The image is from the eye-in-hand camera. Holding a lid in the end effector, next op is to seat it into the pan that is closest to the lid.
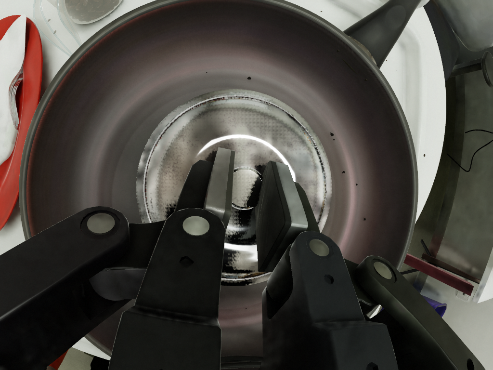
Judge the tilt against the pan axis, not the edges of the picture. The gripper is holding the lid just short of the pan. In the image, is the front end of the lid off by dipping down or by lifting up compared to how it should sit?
down

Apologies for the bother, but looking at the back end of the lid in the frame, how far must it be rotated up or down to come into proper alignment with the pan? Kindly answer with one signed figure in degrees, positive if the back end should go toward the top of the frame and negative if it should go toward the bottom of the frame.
-6°

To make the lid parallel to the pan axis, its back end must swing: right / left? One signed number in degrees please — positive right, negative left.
1

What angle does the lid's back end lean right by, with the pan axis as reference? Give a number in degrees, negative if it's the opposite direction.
-1

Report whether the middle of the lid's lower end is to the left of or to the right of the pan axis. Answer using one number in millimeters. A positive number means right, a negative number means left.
-3

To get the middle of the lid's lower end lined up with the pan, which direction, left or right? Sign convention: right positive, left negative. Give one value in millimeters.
3

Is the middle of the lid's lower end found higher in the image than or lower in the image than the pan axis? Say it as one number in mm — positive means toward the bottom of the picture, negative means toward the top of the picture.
-25

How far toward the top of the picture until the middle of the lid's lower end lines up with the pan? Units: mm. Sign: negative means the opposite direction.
-25
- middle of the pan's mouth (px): [239, 228]
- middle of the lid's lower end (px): [238, 187]
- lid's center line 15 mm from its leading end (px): [243, 188]
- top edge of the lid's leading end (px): [237, 89]
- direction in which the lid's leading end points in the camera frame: [-0.16, 0.01, 0.99]
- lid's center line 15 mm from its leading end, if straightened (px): [244, 192]
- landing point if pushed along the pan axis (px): [234, 184]
